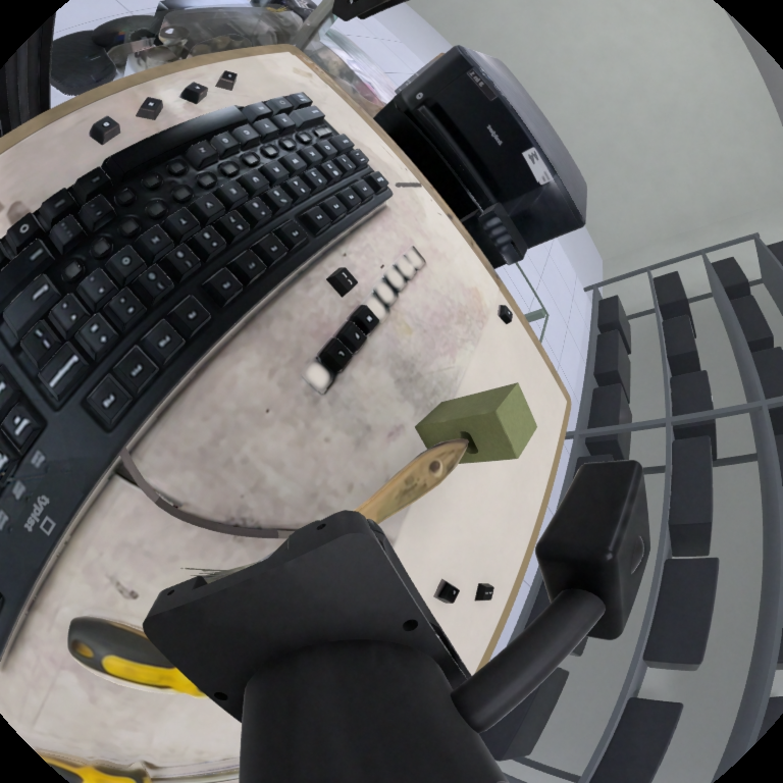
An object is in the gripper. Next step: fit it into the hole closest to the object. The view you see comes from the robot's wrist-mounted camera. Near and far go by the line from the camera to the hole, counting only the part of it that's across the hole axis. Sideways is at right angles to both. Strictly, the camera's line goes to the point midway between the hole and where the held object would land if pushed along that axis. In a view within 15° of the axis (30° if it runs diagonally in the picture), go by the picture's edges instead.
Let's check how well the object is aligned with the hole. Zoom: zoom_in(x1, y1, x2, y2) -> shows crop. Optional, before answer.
zoom_in(400, 390, 510, 500)
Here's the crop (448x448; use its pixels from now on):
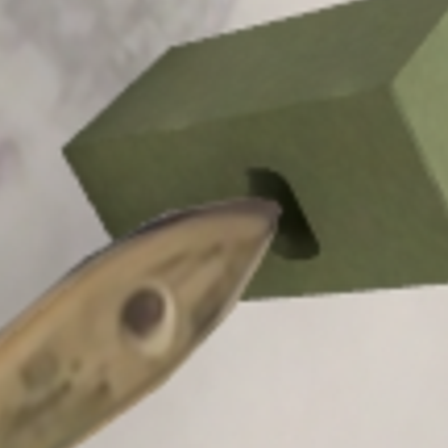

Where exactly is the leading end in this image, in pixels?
(270, 205)

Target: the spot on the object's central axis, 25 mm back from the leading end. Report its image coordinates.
(169, 289)

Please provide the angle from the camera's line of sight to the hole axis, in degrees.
48

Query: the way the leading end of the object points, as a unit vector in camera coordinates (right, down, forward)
[0.74, -0.43, 0.52]

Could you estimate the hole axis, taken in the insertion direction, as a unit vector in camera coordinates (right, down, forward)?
[0.62, -0.48, 0.62]

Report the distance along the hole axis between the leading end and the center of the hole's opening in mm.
2.1 mm

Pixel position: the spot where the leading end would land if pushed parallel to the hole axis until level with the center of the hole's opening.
(277, 198)

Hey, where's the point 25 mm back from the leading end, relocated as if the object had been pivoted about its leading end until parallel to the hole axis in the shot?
(189, 300)

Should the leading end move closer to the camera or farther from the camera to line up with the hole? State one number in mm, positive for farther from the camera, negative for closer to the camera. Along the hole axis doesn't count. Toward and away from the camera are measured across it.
3.0

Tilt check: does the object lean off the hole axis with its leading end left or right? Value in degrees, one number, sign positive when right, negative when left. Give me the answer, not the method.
8

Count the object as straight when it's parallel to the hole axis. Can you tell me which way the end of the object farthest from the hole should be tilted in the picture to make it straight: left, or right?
Right

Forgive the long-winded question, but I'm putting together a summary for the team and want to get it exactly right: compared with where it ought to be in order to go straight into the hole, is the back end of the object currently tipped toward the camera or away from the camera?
Away

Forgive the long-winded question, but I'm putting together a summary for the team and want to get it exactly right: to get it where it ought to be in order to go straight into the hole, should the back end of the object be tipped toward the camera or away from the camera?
Toward

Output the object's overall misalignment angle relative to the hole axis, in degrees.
9
